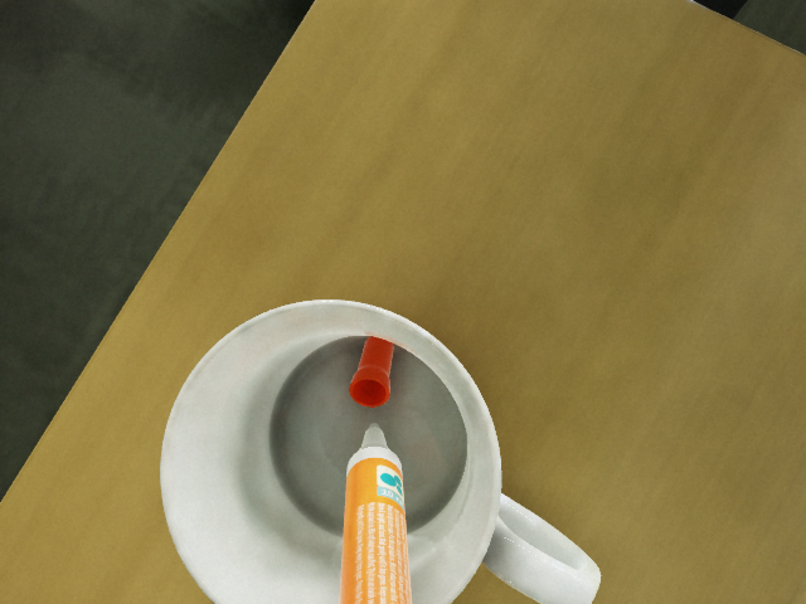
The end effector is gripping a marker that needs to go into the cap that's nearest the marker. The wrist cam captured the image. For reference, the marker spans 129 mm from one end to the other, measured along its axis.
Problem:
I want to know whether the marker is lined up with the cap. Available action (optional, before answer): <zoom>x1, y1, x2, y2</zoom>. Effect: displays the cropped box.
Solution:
<zoom>270, 330, 460, 520</zoom>
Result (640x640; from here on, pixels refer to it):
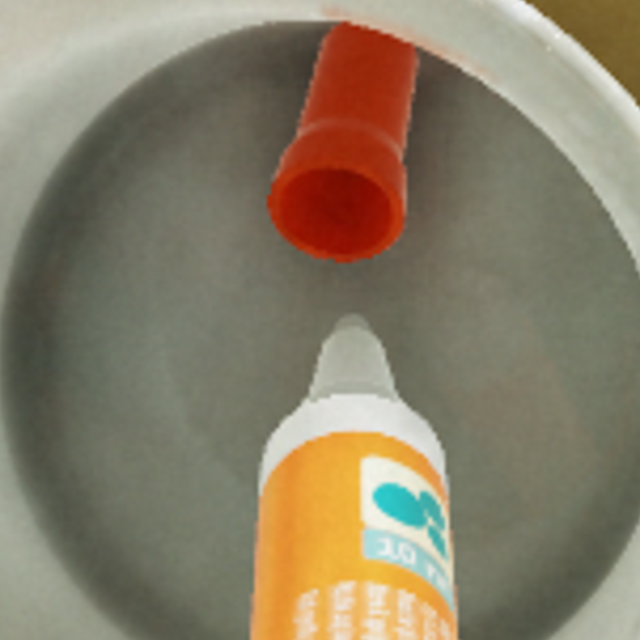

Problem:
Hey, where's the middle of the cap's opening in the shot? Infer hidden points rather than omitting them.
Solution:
(336, 210)

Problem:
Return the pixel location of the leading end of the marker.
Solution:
(352, 326)

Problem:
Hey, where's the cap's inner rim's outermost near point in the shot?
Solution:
(344, 168)

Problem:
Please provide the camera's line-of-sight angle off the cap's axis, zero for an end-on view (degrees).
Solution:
44°

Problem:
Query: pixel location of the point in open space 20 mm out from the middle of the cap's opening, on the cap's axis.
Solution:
(307, 345)

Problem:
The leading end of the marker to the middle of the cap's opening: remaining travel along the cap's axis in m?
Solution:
0.0193 m

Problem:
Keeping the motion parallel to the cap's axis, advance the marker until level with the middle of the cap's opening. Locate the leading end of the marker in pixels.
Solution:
(376, 196)

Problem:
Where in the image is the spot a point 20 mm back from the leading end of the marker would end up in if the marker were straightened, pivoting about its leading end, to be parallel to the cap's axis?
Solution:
(322, 484)

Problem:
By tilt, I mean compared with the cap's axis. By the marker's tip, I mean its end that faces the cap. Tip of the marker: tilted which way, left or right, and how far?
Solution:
6° to the left

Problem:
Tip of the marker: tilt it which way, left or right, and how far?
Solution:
6° to the right

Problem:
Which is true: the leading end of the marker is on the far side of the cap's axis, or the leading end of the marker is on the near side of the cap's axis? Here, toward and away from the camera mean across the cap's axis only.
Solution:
Near side

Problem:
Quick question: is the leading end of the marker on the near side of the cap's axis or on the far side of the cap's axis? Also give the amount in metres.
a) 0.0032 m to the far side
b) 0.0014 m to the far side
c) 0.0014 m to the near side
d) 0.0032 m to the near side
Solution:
d

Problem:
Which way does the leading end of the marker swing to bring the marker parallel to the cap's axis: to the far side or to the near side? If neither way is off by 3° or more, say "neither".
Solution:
Near side

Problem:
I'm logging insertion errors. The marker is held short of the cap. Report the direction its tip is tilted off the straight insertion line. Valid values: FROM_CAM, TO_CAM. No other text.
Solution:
FROM_CAM
